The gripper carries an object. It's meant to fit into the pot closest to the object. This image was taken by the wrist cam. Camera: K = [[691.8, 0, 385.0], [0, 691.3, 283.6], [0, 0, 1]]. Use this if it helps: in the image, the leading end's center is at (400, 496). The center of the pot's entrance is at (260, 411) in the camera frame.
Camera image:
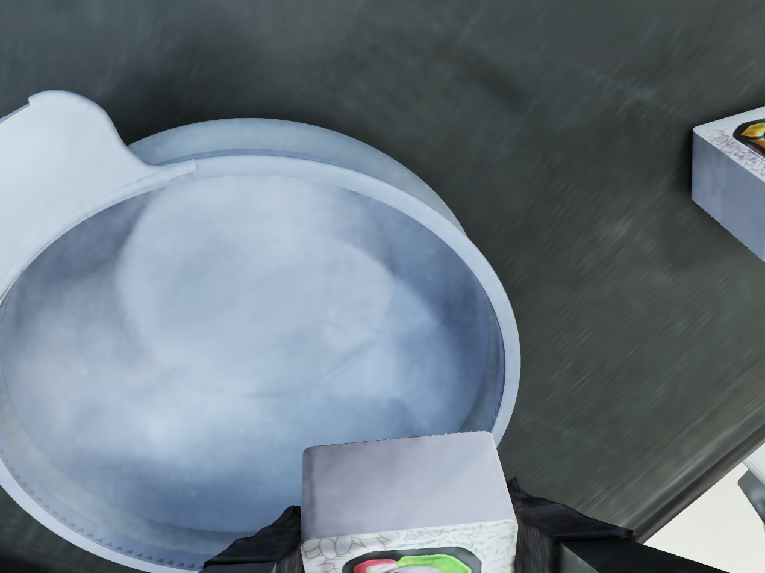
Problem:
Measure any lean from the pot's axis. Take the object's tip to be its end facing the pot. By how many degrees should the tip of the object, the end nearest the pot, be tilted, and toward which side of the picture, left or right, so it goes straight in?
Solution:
4° to the left

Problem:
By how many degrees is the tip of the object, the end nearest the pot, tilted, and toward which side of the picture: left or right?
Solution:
4° to the right

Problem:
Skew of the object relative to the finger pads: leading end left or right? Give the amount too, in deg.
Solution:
1 deg left

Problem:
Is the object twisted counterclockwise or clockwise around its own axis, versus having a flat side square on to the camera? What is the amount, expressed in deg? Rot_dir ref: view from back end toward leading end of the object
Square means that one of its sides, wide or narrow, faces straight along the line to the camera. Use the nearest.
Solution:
3 deg clockwise

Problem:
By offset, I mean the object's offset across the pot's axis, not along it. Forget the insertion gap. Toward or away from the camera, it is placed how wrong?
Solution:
Too far away from the camera

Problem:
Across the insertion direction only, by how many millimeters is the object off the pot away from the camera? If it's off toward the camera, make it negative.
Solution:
+14 mm

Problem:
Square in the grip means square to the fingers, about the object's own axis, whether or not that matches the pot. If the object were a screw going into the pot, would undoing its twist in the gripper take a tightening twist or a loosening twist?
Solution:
It would take a tightening twist of 2 degrees.

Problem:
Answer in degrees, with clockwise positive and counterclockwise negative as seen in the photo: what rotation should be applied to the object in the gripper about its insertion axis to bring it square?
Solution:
+2°

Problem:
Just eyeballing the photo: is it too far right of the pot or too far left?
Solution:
It's too far right.

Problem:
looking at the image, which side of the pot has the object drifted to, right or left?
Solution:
right

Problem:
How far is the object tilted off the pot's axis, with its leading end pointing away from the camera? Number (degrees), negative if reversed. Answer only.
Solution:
0

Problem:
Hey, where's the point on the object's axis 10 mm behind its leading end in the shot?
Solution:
(405, 536)

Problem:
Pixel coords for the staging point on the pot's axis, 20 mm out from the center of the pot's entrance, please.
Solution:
(261, 482)

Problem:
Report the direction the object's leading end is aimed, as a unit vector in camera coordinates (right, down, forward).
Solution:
[-0.08, -0.56, 0.83]

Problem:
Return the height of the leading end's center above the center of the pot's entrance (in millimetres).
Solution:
18

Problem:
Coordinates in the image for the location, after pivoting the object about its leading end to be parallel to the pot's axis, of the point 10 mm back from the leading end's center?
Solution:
(408, 535)

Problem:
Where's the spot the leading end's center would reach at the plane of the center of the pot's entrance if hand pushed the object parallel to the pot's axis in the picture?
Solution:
(387, 437)
